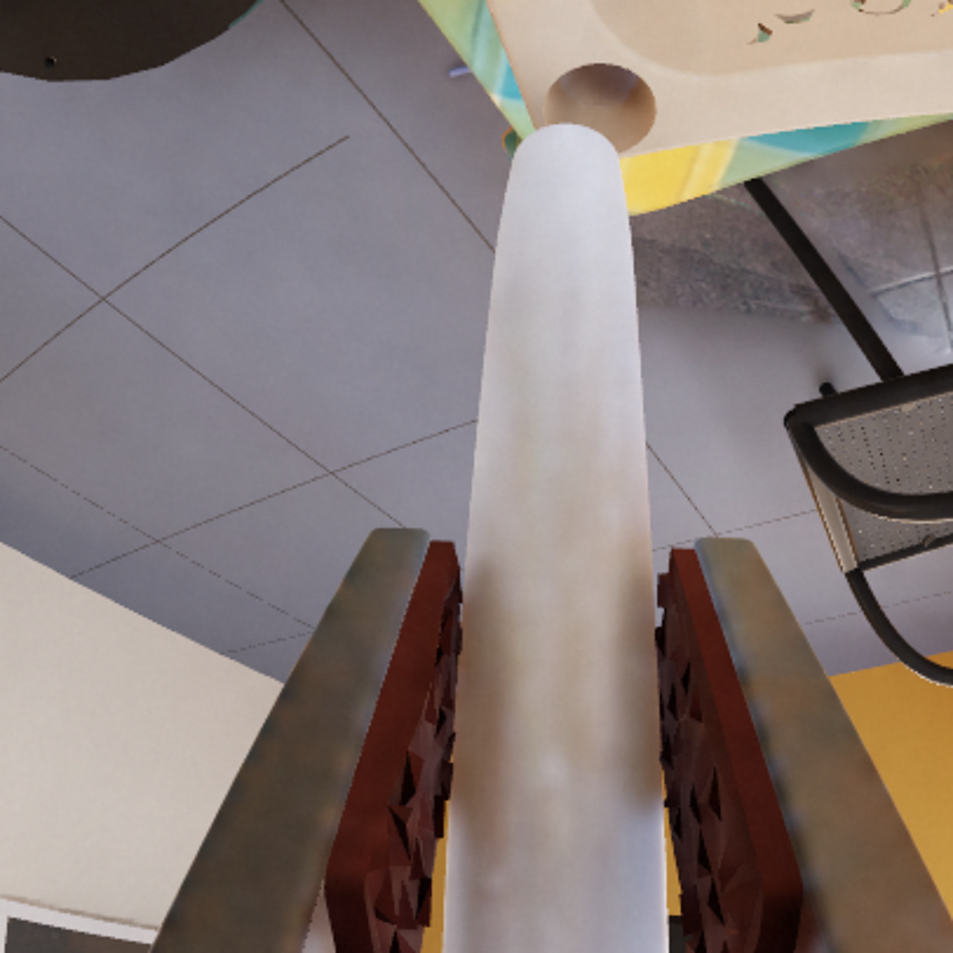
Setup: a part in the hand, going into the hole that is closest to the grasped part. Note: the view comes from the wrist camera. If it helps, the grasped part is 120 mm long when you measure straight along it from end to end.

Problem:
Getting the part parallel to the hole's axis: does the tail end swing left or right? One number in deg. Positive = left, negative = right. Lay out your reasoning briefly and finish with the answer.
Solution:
Leading end at (566, 166)
50 mm back along its center line: (560, 446)
If it were straight, that would be at (561, 451)
The difference has a component of 0.7 px left
At about 9.75 px/mm, that's 0.7 / 9.75 = 0.1 mm
Its tail end leans asin(0.1 / 50) = 0° that way
So: 0
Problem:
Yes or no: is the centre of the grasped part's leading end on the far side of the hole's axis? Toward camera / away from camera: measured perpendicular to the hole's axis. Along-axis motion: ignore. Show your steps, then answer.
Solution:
Leading end at (566, 166), hole at (599, 110)
Gap along the axis ≈ 8.0 mm
Pushed straight in, it lands at (566, 136)
Its miss has a component of 25.5 px to the far side
Scale that way ≈ 5.56 px/mm
Offset = 25.5 / 5.56 = 4.6 mm
So: Yes
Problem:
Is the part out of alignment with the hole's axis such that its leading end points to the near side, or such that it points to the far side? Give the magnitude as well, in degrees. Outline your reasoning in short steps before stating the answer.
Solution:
If it were straight, the part would be seen about 35° from end-on
It's seen about 34° from end-on
Its tail end leans 35 - 34 = 1° to the near side, so its leading end points to the far side
So: Far side, 1°
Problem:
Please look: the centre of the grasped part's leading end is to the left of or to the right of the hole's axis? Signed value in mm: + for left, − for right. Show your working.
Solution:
Leading end at (566, 166), hole at (599, 110)
Gap along the axis ≈ 8.0 mm
Pushed straight in, it lands at (566, 136)
Its miss has a component of 33.1 px left
Scale that way ≈ 6.87 px/mm
Offset = 33.1 / 6.87 = 4.8 mm
So: 4.8
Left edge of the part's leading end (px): (511, 167)
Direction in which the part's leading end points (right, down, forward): [0.00, -0.87, 0.50]
